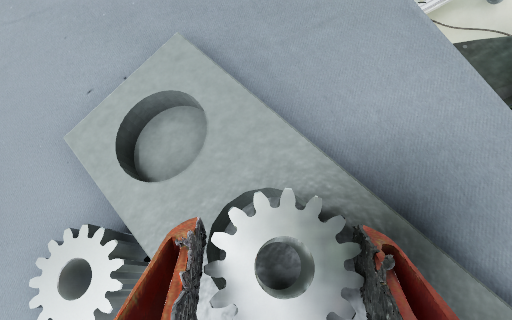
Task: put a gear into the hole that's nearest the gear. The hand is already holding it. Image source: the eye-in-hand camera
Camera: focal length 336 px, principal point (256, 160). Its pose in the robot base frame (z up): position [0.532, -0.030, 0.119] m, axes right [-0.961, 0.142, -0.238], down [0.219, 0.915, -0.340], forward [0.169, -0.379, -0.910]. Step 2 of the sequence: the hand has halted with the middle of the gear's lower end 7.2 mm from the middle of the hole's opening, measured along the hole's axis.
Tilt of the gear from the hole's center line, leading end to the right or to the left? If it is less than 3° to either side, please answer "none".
Left
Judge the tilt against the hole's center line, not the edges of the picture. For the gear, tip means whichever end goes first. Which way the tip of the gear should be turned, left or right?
It should be turned to the right.
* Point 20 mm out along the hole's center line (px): (250, 241)
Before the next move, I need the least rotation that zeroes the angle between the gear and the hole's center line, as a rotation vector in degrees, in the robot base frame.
[6, 13, 0]
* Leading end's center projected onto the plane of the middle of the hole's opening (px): (281, 266)
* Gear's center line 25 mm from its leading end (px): (284, 266)
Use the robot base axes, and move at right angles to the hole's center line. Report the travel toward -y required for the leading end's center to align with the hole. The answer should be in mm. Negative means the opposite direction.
+7
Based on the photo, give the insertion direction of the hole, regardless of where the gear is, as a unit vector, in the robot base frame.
[0.00, 0.00, -1.00]
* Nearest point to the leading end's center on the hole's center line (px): (260, 245)
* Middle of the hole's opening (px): (264, 247)
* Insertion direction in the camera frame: [0.24, 0.34, 0.91]
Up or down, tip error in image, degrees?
Up 4°
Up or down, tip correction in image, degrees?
Down 4°
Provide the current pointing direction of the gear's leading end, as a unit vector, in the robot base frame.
[0.23, -0.10, -0.97]
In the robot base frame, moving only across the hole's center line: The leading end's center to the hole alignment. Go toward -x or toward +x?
+x
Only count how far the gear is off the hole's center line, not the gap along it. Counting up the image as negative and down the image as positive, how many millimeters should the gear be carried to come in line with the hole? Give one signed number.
-7 mm
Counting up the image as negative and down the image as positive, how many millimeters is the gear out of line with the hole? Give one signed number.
+7 mm
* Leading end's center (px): (278, 265)
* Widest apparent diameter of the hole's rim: 127 px
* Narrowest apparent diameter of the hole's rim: 120 px
